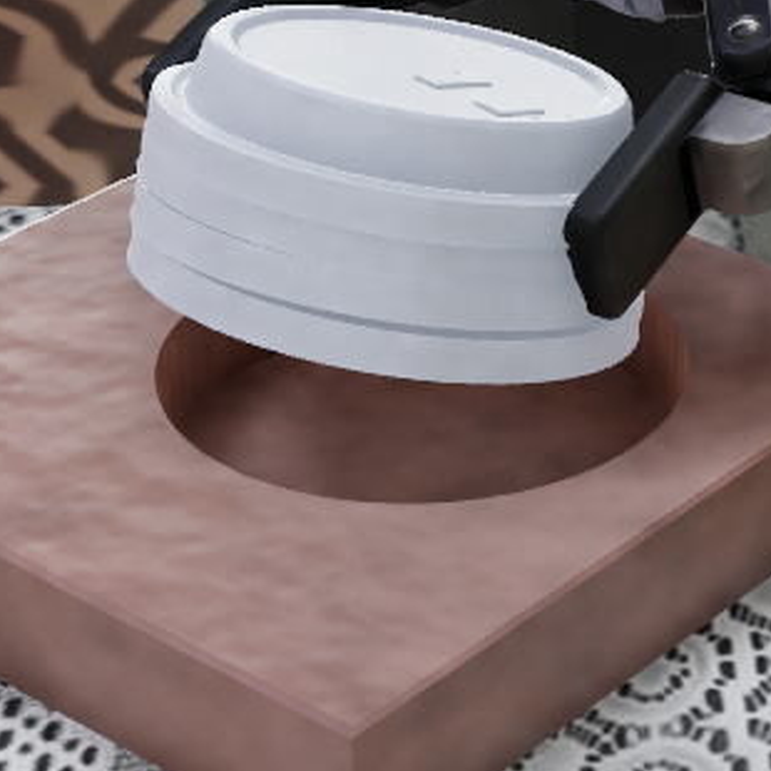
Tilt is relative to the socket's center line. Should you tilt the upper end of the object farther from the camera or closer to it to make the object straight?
closer
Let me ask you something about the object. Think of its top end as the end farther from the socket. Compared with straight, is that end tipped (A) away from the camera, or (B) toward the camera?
A
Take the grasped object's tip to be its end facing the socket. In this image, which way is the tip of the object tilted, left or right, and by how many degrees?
Left, 11 degrees
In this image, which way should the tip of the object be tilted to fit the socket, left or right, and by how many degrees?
Right, 11 degrees
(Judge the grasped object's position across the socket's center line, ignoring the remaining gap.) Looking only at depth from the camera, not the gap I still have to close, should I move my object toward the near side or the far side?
Toward the near side.
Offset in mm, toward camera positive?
-3 mm
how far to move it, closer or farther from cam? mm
closer, 3 mm
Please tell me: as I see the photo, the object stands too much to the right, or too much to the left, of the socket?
Too much to the left
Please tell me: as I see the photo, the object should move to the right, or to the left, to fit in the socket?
To the right
